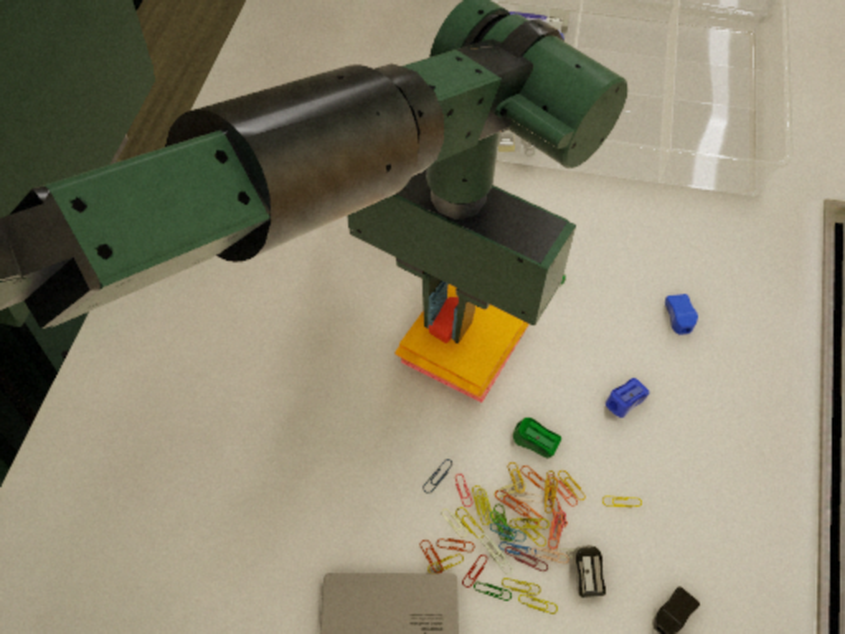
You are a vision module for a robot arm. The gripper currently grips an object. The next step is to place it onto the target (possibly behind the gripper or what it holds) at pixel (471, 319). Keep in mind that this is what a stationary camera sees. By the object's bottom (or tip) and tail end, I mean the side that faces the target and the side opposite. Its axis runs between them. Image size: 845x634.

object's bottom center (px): (450, 323)
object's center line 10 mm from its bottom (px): (449, 317)
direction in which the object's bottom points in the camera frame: [0.04, 0.48, 0.88]
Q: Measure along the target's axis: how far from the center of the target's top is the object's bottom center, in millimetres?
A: Can't tell exactly from this far: about 0 to 16 mm. A closer look would help.
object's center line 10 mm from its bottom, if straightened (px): (450, 316)
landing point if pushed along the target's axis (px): (449, 325)
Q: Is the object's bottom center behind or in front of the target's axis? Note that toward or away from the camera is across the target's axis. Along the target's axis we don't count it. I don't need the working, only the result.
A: in front
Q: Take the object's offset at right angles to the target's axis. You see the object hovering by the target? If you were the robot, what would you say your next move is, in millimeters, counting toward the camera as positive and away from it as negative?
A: -7.4 mm
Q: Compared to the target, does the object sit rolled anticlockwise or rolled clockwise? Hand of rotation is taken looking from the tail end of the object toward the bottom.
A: clockwise
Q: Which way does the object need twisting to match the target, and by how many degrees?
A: Counterclockwise, 6°
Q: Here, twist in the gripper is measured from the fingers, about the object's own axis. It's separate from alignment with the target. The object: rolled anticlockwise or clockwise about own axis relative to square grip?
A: clockwise
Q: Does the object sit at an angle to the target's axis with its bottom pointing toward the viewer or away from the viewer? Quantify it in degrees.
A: 4° away
